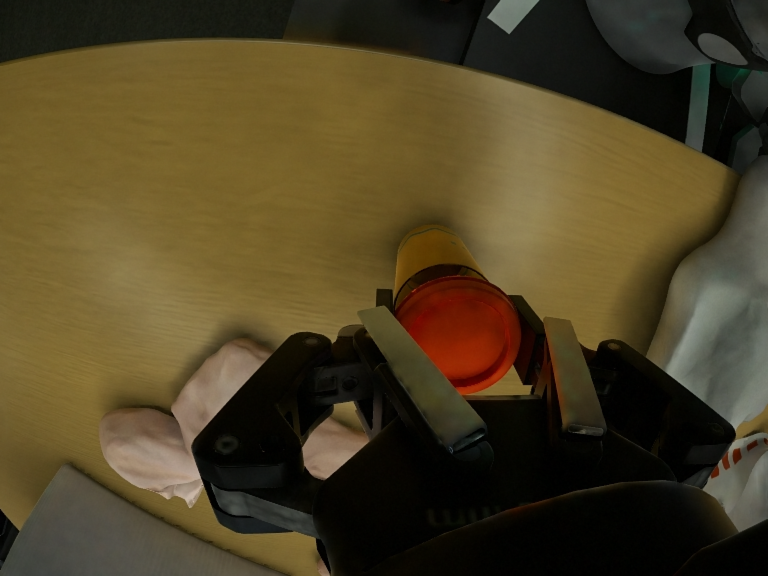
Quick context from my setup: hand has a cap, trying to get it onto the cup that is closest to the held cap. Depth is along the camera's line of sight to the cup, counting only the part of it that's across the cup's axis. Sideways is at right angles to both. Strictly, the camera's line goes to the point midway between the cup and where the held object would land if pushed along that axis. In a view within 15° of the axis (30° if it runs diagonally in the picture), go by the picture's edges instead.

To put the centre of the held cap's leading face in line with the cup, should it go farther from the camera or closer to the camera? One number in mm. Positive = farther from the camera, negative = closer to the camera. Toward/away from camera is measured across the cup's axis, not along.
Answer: -0.3
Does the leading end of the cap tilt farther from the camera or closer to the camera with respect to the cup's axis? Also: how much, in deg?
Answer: Farther, 3°
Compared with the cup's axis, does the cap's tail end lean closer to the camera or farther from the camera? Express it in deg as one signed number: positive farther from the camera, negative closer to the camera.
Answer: -3
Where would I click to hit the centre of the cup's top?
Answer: (446, 310)
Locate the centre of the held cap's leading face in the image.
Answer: (455, 336)
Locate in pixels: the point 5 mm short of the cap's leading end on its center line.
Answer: (457, 343)
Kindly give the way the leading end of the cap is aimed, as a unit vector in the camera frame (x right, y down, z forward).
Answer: [-0.03, -0.42, 0.91]
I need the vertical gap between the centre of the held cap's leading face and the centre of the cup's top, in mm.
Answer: 19.1 mm
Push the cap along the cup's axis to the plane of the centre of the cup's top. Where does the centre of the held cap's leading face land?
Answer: (446, 310)
